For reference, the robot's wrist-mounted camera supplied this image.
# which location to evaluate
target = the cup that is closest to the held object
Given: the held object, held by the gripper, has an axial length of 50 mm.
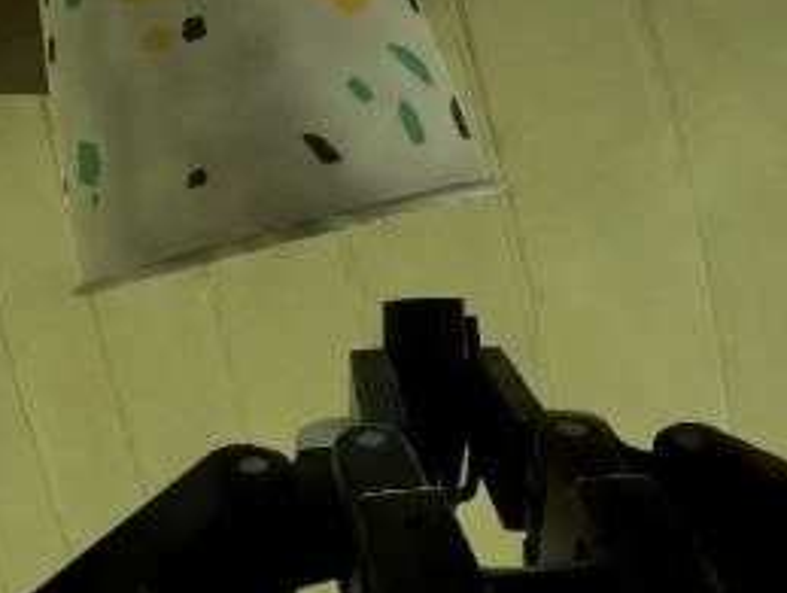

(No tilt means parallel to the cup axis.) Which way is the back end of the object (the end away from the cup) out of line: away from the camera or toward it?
Toward it
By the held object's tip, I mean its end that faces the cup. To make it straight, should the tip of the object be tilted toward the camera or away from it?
The tip should be tilted 3.0° toward the camera.
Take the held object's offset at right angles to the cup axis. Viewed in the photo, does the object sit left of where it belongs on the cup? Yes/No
No
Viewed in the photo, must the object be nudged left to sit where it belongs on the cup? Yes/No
Yes
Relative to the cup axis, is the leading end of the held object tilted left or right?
right
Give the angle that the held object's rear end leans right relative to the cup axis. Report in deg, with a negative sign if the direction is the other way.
-11.1
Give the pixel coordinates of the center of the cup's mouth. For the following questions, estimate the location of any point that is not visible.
[284, 241]
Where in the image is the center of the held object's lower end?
[422, 299]
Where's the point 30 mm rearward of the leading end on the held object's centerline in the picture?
[426, 443]
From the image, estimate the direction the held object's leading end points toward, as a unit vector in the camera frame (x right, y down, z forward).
[-0.04, -0.99, -0.10]
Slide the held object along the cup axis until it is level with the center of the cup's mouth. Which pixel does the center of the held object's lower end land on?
[402, 213]
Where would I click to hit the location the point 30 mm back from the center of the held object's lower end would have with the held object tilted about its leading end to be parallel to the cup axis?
[453, 438]
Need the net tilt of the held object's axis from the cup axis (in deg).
11.5 deg
